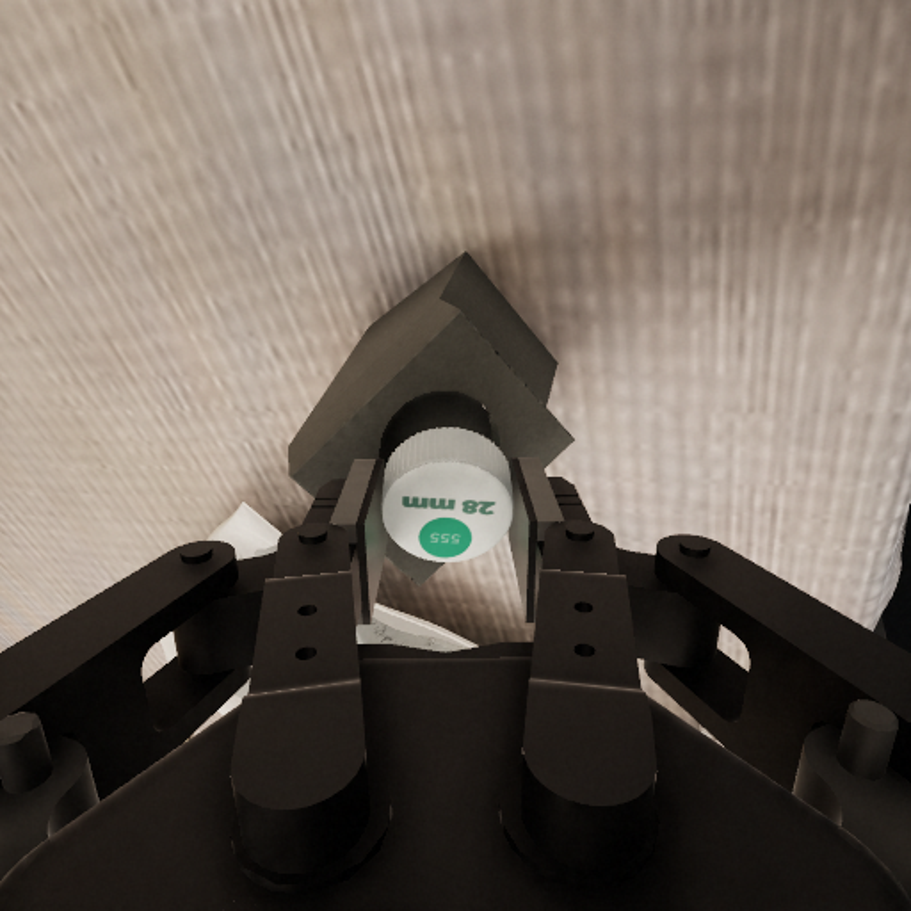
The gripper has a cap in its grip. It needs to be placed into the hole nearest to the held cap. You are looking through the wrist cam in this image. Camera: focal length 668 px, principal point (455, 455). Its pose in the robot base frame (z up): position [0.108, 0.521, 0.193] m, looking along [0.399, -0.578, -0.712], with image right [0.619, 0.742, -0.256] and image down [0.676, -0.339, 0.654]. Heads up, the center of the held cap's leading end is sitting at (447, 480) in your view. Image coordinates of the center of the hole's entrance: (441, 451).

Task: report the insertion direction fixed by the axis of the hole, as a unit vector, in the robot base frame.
[0.00, -0.59, -0.81]
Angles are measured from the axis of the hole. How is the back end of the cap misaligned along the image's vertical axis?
Tilted down
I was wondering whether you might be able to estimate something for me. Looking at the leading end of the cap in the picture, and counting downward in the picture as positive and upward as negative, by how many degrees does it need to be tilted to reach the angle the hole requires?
+14°
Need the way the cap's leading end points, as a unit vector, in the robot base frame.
[-0.06, -0.31, -0.95]
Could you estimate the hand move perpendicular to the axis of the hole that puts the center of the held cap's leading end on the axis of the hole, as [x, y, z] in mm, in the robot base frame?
[-0.7, 2.3, -1.7]
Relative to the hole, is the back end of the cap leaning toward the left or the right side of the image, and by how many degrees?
Toward the left side, 12 degrees
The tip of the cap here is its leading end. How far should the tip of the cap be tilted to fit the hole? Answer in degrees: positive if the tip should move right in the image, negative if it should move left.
-12°
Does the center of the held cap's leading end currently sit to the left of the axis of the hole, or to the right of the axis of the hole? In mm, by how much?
1.8 mm left
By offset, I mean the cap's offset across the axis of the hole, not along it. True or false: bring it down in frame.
False
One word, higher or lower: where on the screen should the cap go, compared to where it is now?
higher
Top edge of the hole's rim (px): (440, 390)
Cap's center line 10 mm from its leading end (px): (447, 506)
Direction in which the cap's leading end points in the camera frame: [-0.02, -0.56, 0.83]
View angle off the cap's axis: 36 degrees
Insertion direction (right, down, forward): [-0.23, -0.33, 0.92]
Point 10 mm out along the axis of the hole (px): (449, 463)
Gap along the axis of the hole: 15.2 mm
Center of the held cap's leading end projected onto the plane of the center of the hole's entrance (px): (434, 459)
